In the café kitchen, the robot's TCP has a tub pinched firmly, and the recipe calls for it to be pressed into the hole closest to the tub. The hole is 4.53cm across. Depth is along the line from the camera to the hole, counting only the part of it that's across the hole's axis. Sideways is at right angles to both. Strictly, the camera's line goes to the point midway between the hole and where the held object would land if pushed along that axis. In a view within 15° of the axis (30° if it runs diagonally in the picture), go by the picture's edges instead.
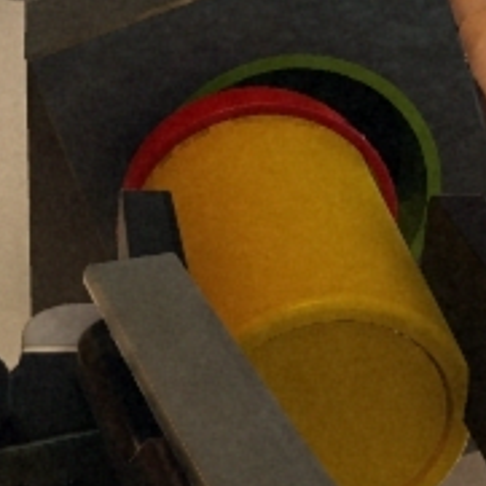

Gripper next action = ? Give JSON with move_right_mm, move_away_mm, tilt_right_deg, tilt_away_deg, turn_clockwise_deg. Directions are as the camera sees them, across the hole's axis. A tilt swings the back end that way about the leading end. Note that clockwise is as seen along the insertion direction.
{"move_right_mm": 6.8, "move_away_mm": 3.1, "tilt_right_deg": 1, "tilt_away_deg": -4, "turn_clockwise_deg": 0}
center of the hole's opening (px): (290, 198)
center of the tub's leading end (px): (247, 203)
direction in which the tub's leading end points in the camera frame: [-0.03, -0.38, 0.92]
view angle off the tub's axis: 30°
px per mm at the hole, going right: 6.1
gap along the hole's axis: 2 mm
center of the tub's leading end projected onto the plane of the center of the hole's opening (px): (245, 198)
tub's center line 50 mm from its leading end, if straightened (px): (312, 370)
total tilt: 4°
